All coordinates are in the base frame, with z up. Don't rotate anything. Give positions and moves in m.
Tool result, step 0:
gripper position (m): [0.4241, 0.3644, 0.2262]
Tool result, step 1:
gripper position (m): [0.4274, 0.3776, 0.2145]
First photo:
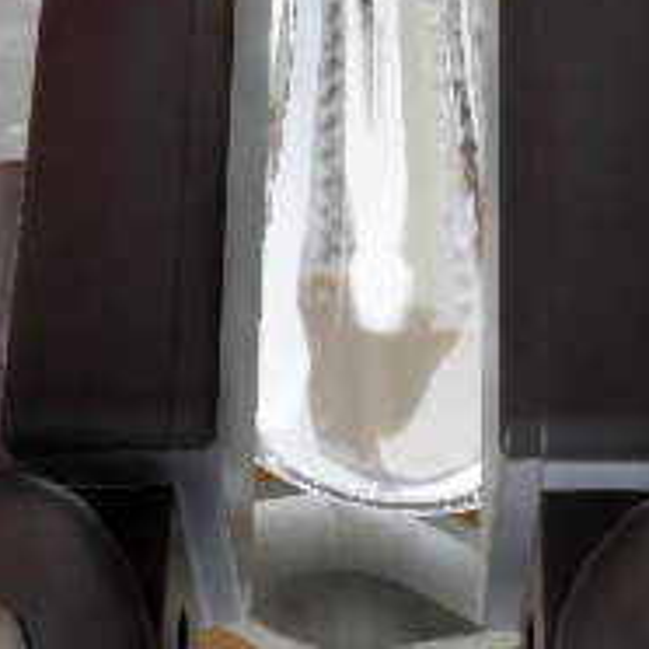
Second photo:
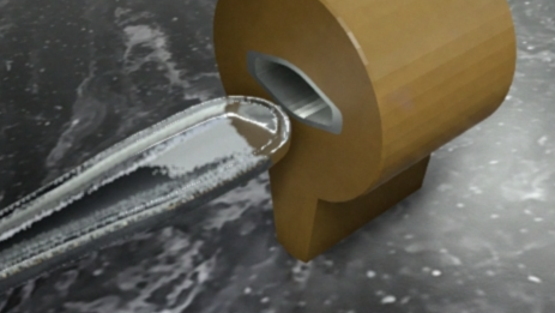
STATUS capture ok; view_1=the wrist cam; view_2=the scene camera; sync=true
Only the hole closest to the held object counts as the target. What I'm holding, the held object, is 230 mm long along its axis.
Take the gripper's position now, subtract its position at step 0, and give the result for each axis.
[0.0033, 0.0132, -0.0117]
